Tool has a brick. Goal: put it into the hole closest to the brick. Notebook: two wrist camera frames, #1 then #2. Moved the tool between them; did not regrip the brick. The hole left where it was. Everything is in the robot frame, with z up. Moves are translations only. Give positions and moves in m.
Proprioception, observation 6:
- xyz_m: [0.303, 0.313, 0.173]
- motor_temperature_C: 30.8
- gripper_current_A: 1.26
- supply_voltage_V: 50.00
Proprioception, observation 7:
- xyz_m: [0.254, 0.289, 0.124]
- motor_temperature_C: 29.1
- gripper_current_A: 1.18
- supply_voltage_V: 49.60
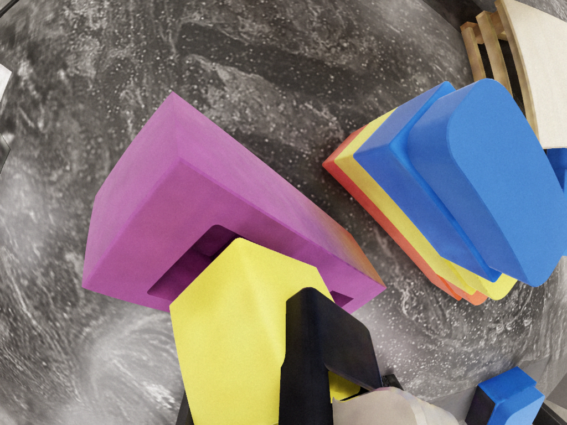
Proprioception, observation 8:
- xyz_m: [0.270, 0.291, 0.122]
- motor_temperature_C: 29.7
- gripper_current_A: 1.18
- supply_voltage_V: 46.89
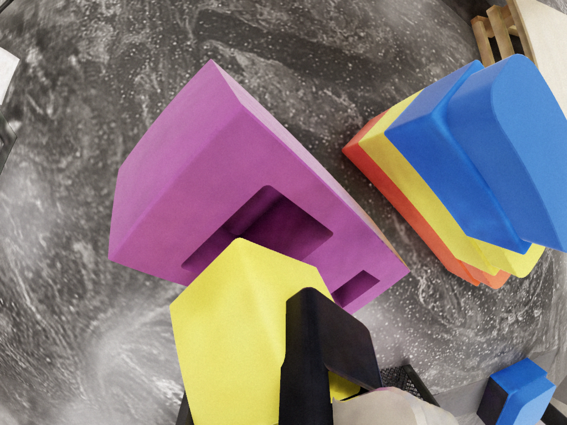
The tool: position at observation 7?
[0.254, 0.289, 0.124]
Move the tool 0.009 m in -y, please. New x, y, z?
[0.270, 0.282, 0.122]
